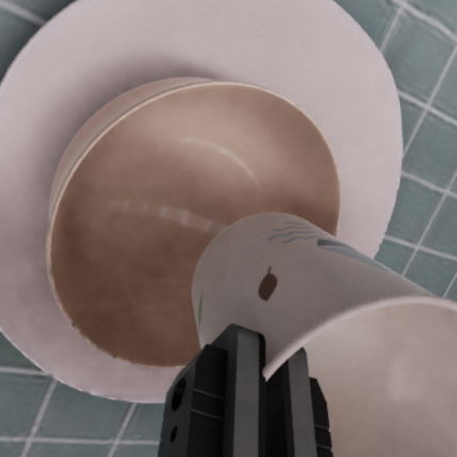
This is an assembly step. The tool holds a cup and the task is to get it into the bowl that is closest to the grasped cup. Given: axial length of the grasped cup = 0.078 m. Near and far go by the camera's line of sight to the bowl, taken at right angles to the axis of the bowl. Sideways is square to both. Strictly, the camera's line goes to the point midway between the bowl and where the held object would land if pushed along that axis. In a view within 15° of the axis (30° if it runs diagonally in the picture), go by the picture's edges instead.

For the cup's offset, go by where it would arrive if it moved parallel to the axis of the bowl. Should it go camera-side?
Yes.
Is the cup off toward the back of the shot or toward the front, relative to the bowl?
Toward the back
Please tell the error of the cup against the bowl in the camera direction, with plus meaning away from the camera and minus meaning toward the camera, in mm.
+12 mm
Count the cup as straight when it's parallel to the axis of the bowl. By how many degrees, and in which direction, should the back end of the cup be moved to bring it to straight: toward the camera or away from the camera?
7°, away from the camera
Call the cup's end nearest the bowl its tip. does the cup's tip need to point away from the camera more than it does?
no
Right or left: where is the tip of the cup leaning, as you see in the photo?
right
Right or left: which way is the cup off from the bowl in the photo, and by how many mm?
Right, 4 mm
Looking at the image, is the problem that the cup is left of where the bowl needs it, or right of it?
It's right of it.
